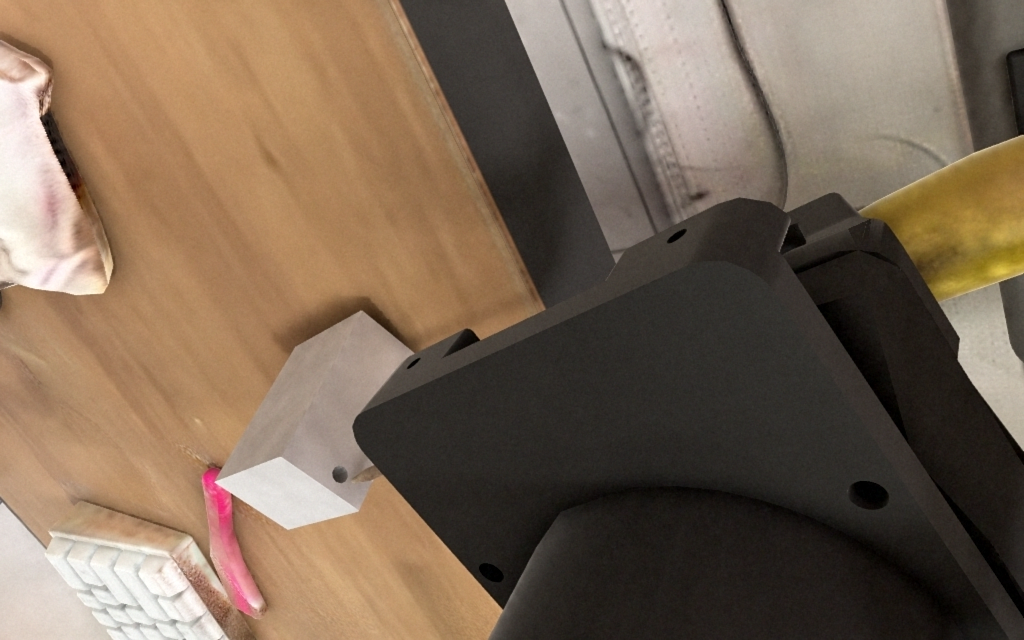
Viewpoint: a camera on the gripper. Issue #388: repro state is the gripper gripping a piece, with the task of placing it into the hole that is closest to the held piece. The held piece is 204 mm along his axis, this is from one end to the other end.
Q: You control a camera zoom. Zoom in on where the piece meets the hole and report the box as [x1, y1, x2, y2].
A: [310, 440, 410, 540]
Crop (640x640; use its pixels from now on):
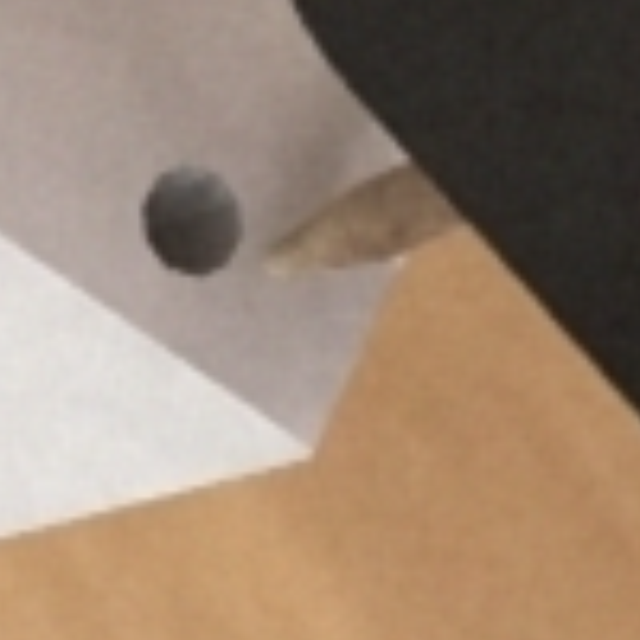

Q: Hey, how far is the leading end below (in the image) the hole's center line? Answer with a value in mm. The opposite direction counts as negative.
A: 3.1

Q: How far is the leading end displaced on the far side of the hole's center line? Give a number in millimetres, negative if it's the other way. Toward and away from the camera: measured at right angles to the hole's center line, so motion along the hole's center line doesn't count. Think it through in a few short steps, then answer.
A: Leading end at (277, 262), hole at (192, 220)
Gap along the axis ≈ 0.2 mm
Pushed straight in, it lands at (275, 263)
Its miss has a component of 68.2 px farther from the camera
Scale that way ≈ 17.83 px/mm
Offset = 68.2 / 17.83 = 3.8 mm
Final answer: 3.8

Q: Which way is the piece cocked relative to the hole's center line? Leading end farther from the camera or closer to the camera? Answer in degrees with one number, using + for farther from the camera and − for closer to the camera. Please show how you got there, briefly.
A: Leading end at (277, 262)
10 mm back along its center line: (408, 207)
If it were straight, that would be at (391, 227)
The difference has a component of 23.8 px farther from the camera
At about 17.73 px/mm, that's 23.8 / 17.73 = 1.3 mm
Its back end leans asin(1.3 / 10) = 7° that way, so its leading end points closer to the camera
Final answer: -7

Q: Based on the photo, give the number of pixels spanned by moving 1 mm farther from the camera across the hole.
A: 18.0

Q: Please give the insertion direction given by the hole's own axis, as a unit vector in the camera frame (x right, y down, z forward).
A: [-0.67, 0.29, 0.69]

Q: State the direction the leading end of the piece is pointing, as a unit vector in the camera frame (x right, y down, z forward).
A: [-0.73, 0.37, 0.57]

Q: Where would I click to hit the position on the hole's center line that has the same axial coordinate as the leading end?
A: (194, 220)
